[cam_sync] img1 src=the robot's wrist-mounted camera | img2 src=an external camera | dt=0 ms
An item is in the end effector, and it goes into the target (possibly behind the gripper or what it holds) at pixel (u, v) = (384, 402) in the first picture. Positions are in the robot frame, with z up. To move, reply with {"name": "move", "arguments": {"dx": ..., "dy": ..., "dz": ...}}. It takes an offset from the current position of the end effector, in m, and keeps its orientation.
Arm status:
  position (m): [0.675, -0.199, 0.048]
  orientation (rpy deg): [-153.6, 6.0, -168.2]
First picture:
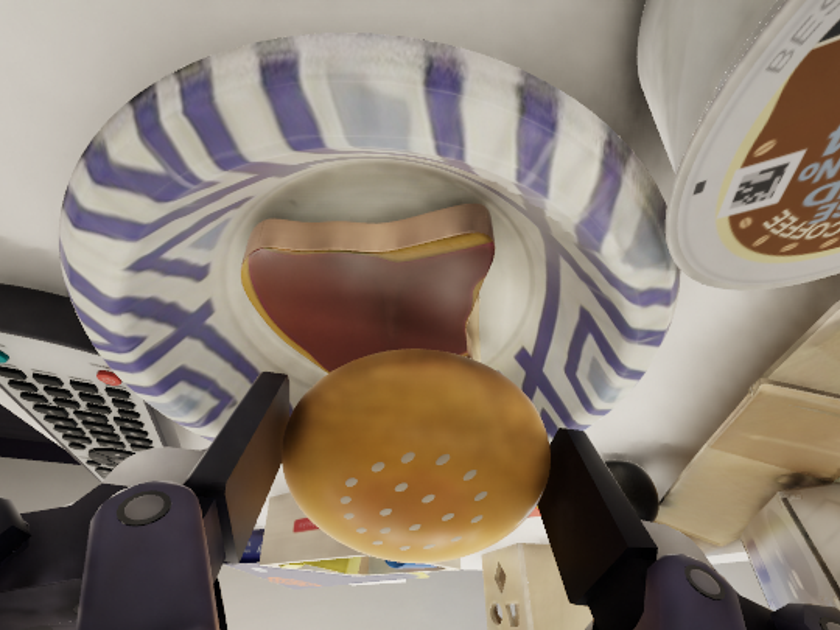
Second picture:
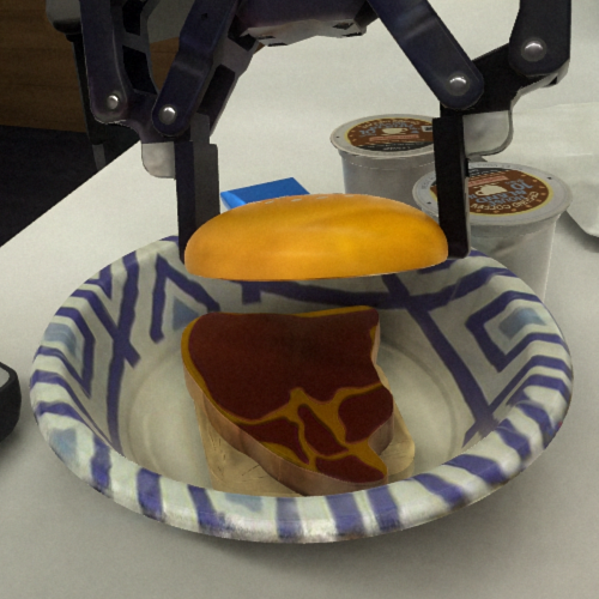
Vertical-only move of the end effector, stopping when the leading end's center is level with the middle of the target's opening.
{"name": "move", "arguments": {"dx": 0.000, "dy": 0.000, "dz": -0.020}}
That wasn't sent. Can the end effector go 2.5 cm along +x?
{"name": "move", "arguments": {"dx": 0.025, "dy": 0.000, "dz": 0.000}}
